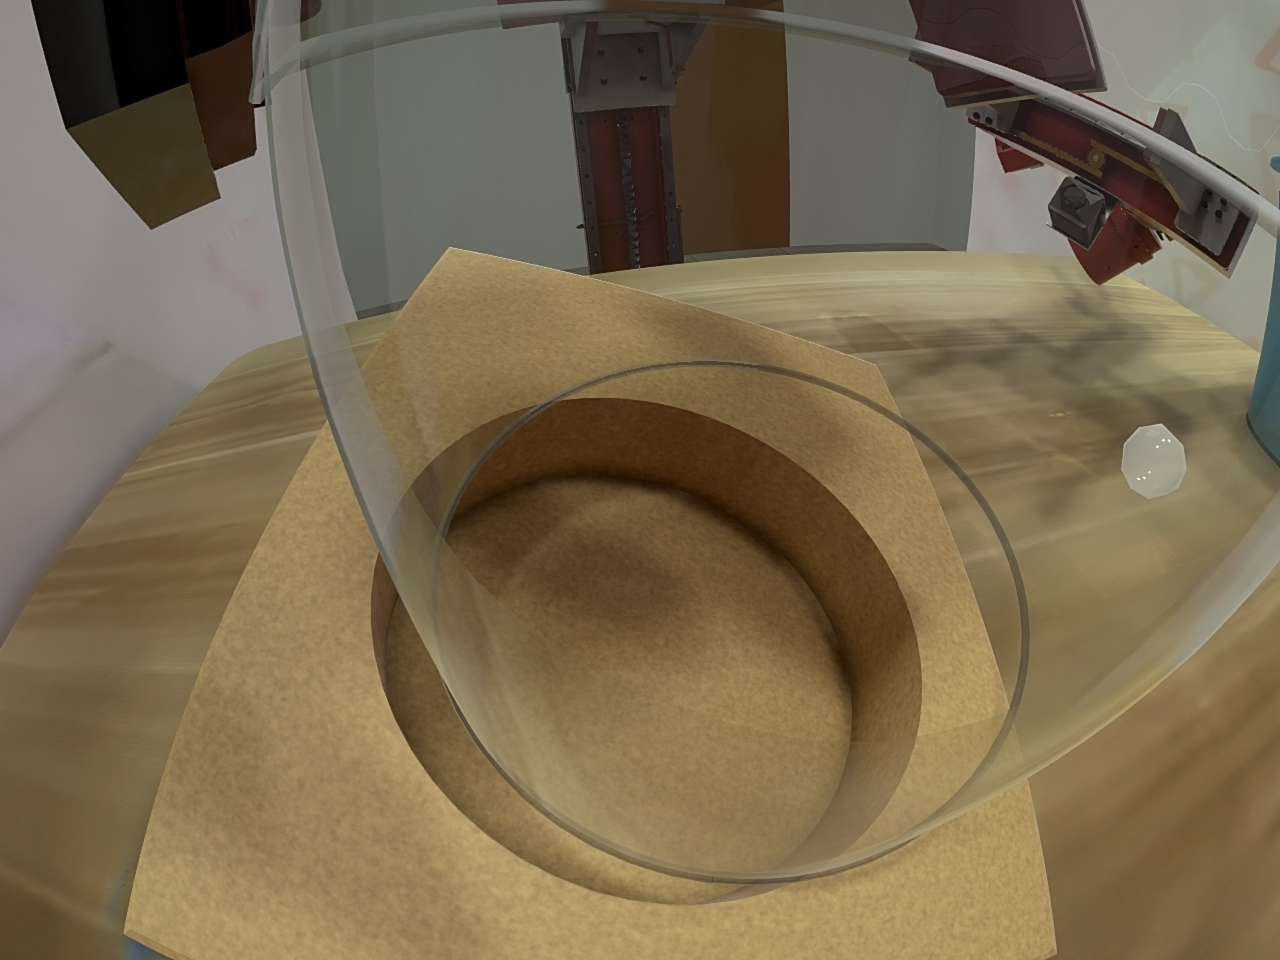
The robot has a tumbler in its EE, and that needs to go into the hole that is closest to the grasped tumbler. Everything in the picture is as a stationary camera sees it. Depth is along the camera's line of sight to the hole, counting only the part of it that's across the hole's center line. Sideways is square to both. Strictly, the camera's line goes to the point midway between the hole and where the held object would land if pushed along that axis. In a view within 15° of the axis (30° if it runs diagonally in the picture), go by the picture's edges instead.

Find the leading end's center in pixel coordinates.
(749, 550)
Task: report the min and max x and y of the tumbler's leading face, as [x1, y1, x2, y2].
[430, 363, 1027, 884]
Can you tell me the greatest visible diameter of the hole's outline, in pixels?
573
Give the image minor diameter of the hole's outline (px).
478
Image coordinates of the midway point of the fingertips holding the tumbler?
(870, 41)
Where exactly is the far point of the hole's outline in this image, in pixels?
(780, 452)
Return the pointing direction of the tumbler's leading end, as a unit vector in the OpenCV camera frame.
[-0.03, 0.68, 0.73]
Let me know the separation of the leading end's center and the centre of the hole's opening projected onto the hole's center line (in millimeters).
10
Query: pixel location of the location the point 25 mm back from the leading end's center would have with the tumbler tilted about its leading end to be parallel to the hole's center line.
(859, 384)
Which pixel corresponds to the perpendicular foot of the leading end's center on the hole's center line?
(712, 546)
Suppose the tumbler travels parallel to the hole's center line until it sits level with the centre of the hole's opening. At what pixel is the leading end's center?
(716, 596)
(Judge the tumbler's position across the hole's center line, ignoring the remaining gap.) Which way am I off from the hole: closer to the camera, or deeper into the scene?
Deeper into the scene.
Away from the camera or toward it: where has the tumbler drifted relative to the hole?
Away from it
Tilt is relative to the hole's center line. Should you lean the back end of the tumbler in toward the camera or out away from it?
away
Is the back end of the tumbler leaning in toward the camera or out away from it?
toward
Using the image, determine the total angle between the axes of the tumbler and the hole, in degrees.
14
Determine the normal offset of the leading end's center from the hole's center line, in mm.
5
